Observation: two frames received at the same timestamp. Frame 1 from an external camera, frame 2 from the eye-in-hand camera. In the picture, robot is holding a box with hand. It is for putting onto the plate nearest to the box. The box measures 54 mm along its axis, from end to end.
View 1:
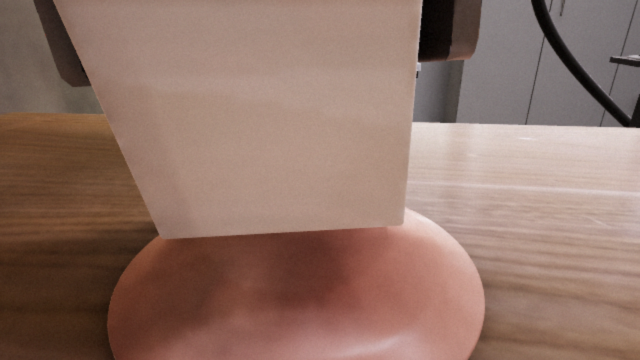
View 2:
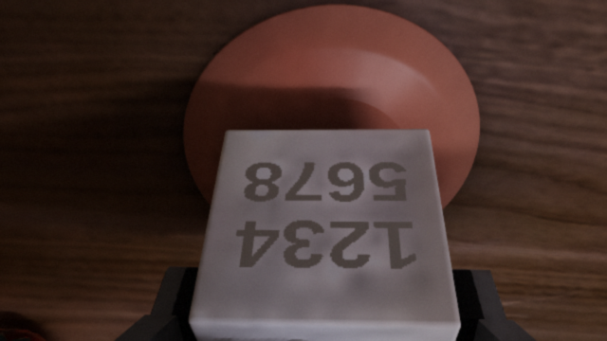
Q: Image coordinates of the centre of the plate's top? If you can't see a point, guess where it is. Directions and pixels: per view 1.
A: [298, 232]
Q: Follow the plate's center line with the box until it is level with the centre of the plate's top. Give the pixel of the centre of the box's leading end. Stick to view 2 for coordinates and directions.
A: [325, 156]
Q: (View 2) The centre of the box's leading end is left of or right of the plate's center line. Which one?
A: left
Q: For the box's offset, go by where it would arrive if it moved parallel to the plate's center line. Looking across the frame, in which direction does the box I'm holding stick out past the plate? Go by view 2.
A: To the left.
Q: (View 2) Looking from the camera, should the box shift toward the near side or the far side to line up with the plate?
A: Far side
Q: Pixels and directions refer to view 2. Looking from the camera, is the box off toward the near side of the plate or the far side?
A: Near side
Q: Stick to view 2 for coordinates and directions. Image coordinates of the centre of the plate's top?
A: [332, 166]
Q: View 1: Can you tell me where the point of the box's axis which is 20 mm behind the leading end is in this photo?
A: [278, 96]
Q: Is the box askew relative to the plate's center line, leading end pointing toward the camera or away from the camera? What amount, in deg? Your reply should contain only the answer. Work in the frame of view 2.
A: 12° toward
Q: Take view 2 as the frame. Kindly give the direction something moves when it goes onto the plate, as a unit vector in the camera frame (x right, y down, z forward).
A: [-0.01, -0.59, 0.81]
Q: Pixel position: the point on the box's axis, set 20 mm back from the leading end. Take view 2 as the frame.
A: [326, 250]
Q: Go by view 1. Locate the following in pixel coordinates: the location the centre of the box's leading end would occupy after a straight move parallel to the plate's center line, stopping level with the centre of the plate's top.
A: [291, 225]
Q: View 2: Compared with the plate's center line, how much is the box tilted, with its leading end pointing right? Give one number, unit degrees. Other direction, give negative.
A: 4
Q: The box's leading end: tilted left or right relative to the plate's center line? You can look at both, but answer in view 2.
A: right
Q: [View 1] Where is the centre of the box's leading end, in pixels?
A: [288, 166]
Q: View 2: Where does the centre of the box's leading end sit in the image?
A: [327, 192]
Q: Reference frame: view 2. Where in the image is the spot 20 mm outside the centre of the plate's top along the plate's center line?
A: [335, 206]
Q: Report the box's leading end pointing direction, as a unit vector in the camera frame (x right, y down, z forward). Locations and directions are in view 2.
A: [0.04, -0.75, 0.66]
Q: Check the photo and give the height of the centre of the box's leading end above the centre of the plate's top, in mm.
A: 18
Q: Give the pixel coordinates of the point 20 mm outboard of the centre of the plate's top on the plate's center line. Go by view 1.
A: [295, 165]
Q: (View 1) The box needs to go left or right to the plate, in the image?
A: Right
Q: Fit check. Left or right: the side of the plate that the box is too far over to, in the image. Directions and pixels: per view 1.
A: Left
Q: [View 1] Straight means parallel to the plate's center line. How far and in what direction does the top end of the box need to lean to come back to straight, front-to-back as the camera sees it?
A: 12° away from the camera
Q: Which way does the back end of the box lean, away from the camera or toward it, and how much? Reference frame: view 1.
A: Toward the camera, 12 degrees.
